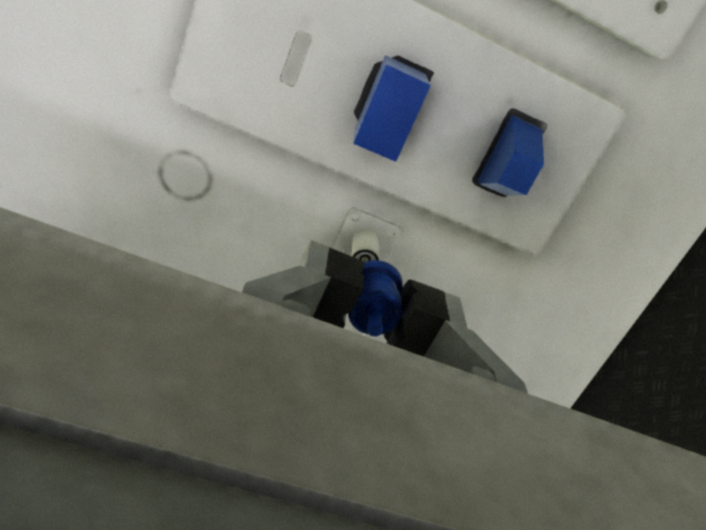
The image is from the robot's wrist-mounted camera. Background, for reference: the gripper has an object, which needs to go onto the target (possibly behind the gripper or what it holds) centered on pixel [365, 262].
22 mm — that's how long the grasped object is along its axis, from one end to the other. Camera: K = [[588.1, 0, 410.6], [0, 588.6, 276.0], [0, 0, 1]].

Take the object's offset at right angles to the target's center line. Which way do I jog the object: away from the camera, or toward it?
away
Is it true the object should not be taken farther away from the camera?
No
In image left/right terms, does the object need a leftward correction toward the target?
Yes
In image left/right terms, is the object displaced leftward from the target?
No
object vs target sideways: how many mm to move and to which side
3 mm, left
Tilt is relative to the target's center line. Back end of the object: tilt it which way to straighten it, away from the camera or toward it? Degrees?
Toward the camera, 2°
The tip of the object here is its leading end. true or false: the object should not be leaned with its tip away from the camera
false
